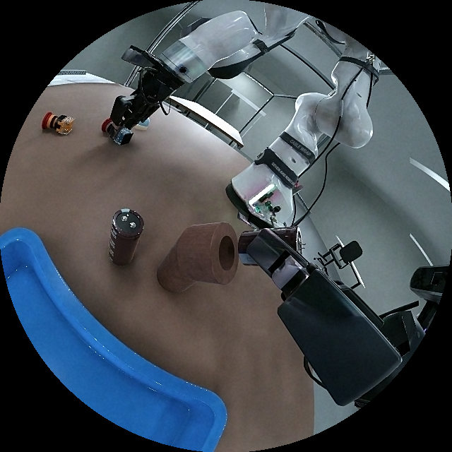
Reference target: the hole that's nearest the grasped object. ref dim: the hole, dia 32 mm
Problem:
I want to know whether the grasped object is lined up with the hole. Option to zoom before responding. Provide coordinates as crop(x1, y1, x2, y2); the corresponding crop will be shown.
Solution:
crop(160, 140, 320, 300)
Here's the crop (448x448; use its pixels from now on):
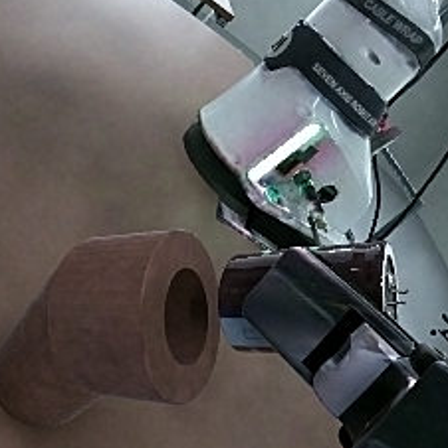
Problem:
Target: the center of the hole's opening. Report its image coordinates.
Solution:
(188, 317)
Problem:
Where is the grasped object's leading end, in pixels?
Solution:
(241, 302)
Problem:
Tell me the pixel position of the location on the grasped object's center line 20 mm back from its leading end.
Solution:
(303, 301)
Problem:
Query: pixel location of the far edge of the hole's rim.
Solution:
(208, 316)
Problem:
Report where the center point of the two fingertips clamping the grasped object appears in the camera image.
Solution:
(293, 293)
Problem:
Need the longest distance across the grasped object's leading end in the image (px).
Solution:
99 px
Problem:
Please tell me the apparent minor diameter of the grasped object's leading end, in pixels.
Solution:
46 px
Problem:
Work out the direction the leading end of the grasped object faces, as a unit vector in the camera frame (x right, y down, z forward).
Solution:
[-0.82, 0.09, 0.57]
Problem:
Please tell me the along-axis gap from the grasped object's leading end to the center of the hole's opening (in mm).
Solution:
18 mm
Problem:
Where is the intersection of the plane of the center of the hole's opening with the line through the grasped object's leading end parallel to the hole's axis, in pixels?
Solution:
(187, 303)
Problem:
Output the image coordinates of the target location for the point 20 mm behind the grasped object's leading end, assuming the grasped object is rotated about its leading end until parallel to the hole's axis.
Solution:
(306, 300)
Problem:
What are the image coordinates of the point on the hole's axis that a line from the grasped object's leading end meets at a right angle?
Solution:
(242, 316)
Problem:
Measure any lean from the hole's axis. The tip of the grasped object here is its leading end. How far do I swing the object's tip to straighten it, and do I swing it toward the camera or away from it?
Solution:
8.6°, toward the camera
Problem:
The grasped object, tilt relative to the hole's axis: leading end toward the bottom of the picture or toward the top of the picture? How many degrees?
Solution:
up, 0.4 deg
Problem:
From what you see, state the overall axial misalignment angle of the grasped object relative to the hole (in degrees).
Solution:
8.6 deg
